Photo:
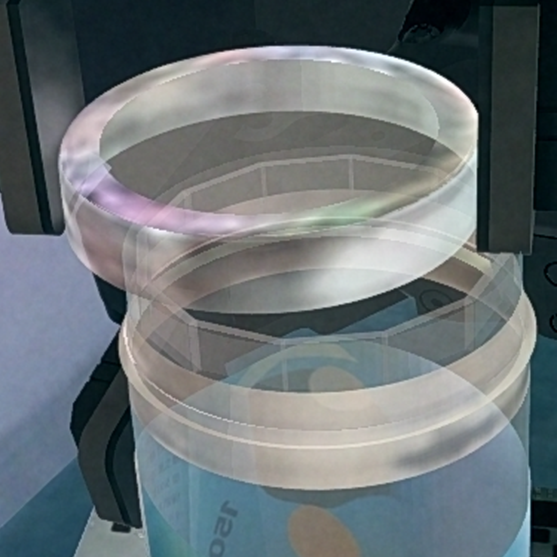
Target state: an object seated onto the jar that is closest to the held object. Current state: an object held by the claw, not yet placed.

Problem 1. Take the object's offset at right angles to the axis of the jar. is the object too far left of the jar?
yes
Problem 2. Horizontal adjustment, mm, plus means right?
6.1 mm
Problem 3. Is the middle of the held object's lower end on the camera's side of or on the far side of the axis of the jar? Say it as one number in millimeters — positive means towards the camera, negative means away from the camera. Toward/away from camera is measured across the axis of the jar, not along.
-9.2
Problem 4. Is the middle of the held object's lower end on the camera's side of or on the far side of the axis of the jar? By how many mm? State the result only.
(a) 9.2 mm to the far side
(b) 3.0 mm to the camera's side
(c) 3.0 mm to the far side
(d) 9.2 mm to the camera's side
a
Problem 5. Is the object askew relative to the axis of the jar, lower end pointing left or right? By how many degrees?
0°
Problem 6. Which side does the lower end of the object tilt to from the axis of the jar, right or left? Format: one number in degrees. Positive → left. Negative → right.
0
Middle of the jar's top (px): [319, 244]
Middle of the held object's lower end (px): [270, 203]
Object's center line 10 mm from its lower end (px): [266, 137]
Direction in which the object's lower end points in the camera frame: [0.13, 0.84, 0.53]
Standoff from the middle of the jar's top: 1.5 mm
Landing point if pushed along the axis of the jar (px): [270, 213]
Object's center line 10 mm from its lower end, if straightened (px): [265, 137]
